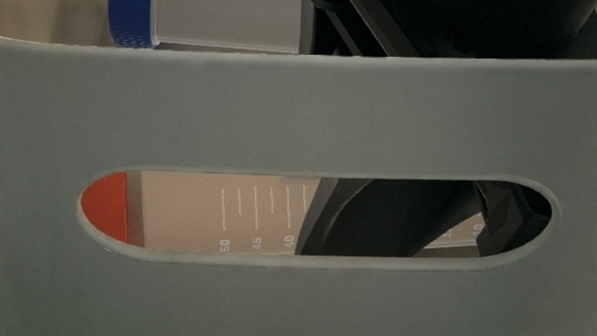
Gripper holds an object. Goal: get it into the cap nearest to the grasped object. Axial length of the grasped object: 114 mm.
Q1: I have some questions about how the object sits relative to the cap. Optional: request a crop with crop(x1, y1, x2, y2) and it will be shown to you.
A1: crop(60, 76, 320, 336)
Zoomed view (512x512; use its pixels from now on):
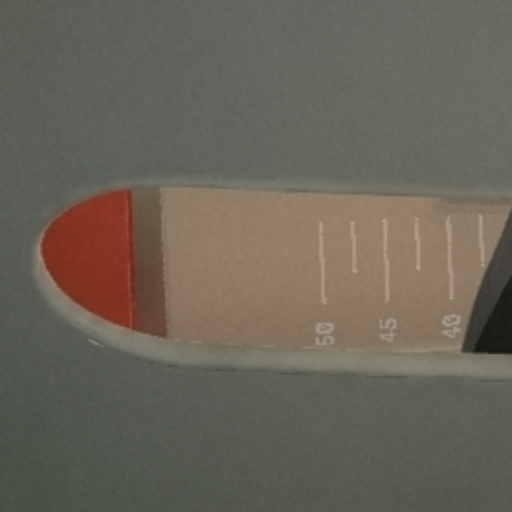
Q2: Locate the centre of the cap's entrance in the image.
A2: (130, 240)
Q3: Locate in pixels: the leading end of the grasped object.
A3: (166, 261)
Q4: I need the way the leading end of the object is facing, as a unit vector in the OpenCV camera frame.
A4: [-0.99, 0.05, -0.10]
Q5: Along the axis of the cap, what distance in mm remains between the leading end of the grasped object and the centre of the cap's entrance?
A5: 4.6 mm
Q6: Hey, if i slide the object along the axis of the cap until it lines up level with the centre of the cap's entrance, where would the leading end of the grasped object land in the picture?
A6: (131, 263)
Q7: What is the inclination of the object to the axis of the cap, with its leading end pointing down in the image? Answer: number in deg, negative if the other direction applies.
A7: 1
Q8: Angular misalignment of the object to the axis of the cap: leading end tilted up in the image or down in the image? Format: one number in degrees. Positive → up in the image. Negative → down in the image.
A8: -1
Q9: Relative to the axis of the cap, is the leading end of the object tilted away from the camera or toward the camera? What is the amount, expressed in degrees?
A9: away, 1 degree
